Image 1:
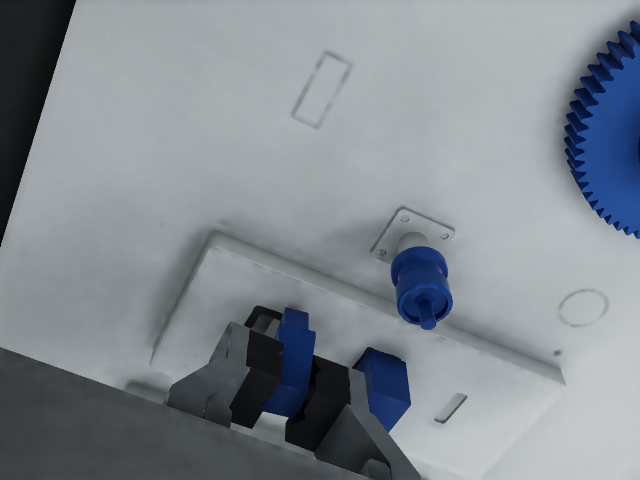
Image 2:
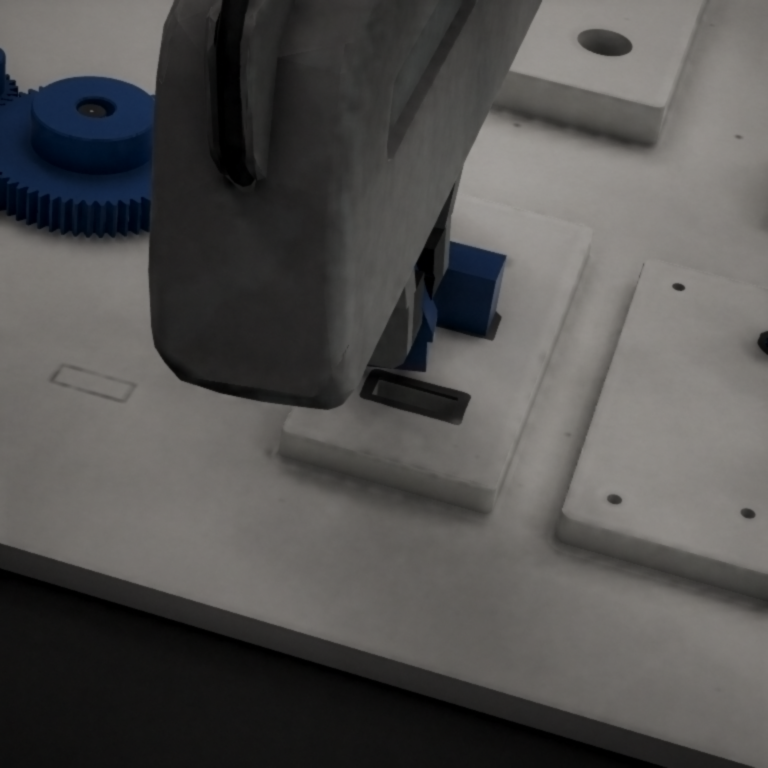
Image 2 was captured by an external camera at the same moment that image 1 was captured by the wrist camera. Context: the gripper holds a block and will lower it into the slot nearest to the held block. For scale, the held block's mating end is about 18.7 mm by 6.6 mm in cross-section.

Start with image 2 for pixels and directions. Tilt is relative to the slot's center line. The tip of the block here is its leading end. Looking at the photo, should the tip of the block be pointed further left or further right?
It should be pointed further left.
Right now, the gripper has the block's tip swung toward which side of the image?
Right
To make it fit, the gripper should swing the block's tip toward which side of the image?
Left
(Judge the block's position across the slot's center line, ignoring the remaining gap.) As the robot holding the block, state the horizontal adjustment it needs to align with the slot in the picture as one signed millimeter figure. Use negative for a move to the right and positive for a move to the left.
-7.7 mm
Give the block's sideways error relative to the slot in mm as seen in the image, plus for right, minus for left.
-7.7 mm
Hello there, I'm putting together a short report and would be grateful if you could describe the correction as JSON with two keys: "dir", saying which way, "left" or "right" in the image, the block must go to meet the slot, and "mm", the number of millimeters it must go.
{"dir": "right", "mm": 7.7}
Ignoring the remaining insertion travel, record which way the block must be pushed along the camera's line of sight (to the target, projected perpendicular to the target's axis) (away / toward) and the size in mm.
Toward, 6.6 mm
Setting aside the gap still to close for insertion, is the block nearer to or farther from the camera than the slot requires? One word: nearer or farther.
farther
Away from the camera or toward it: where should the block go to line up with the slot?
Toward it
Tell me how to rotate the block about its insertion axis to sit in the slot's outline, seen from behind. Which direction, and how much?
Clockwise, 9 degrees
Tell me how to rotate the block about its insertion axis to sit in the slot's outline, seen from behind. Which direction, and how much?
Clockwise, 9 degrees
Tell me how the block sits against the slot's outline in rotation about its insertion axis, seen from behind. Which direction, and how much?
Counterclockwise, 9 degrees
